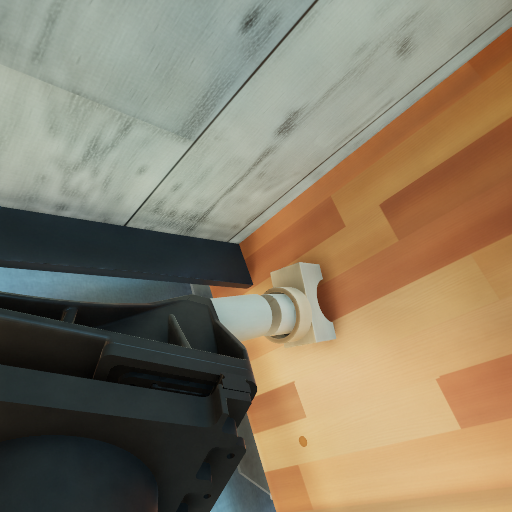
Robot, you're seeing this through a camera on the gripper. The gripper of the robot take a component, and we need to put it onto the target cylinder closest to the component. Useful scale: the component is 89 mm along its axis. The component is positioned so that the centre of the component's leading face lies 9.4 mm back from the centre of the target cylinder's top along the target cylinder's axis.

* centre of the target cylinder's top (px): [265, 315]
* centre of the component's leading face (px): [255, 315]
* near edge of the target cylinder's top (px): [281, 313]
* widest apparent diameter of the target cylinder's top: 42 px
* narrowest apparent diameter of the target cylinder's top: 32 px
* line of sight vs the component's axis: 41°
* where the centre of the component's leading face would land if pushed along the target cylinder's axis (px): [264, 314]
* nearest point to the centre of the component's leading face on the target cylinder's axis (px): [256, 315]
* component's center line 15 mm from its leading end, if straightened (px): [239, 316]

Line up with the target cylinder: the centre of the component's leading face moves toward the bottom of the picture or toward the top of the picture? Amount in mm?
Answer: 0 mm
